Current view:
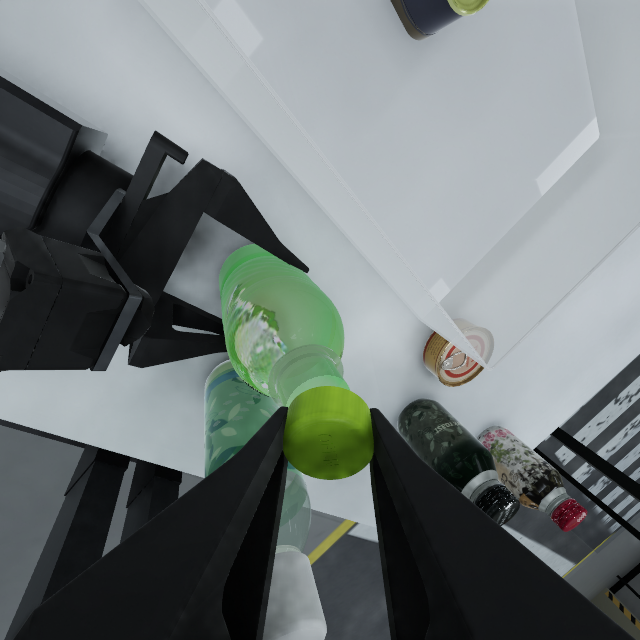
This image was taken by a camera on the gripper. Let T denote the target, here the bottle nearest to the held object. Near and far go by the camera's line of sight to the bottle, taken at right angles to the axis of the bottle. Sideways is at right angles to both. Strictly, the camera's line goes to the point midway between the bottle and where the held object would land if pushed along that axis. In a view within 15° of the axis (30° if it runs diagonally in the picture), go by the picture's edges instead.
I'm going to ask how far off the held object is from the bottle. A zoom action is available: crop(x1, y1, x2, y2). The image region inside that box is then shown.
crop(230, 320, 400, 490)
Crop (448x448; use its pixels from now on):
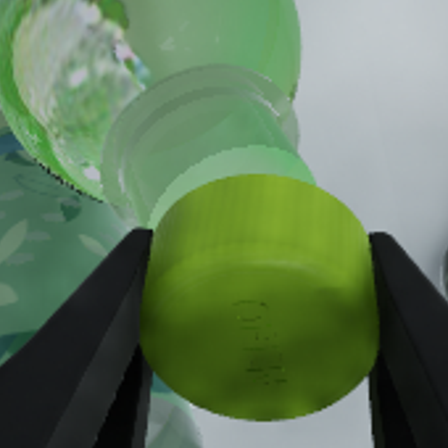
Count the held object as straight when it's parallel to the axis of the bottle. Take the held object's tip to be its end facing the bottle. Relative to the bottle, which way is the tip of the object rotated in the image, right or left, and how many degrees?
Right, 21 degrees
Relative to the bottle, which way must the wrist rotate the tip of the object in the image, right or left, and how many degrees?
Left, 21 degrees
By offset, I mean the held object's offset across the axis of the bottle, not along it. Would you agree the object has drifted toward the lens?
No
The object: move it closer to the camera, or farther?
Closer
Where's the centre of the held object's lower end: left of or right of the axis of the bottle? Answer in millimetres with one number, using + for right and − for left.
0.6
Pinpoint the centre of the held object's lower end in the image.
[260, 262]
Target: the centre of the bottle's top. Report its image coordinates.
[235, 222]
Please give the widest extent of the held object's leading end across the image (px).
222
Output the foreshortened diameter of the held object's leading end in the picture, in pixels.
165
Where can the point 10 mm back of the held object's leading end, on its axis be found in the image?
[258, 321]
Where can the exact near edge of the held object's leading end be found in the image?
[223, 177]
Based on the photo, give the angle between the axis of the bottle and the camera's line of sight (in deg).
45
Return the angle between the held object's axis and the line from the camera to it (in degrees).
45
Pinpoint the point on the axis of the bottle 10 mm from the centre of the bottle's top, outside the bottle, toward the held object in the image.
[261, 272]
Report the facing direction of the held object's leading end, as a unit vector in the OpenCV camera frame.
[0.05, -0.44, 0.89]
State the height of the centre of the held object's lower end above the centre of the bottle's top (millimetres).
6.0
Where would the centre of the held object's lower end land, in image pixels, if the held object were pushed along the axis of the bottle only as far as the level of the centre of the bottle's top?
[245, 232]
